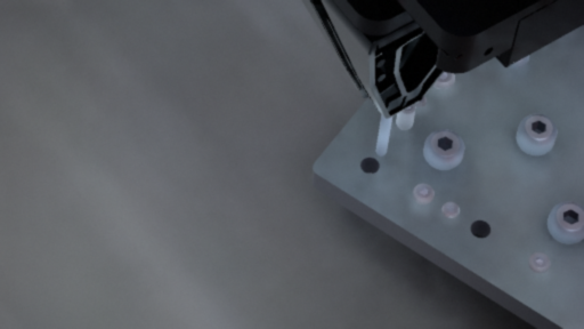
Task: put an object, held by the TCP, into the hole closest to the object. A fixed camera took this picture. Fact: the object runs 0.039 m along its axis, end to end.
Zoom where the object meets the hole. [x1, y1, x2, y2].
[340, 80, 460, 200]
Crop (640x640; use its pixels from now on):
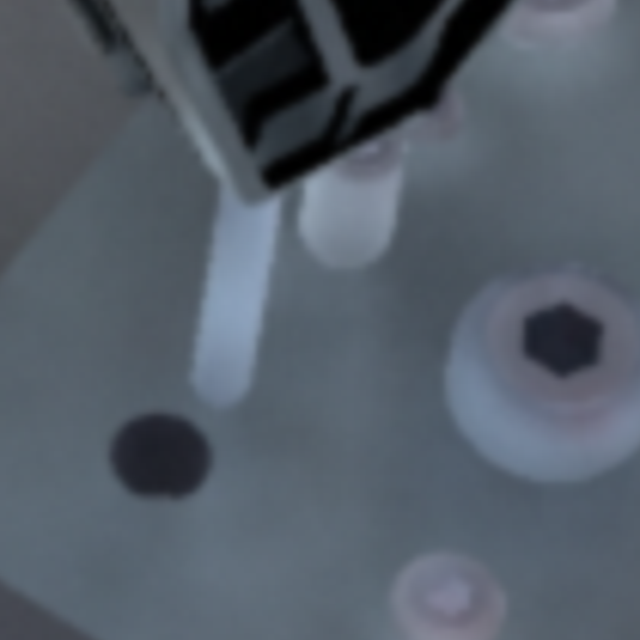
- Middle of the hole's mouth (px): (160, 457)
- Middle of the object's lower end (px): (219, 385)
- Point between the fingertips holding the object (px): (280, 42)
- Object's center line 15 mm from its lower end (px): (242, 245)
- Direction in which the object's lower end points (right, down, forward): [-0.03, 0.52, 0.85]
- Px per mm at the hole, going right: 17.2
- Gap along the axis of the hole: 2 mm
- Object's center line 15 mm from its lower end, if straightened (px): (238, 244)
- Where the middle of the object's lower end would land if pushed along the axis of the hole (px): (217, 406)
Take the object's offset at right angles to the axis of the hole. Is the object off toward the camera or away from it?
away
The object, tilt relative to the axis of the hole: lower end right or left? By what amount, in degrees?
Left, 1°
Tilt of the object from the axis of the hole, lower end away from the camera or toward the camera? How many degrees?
0°
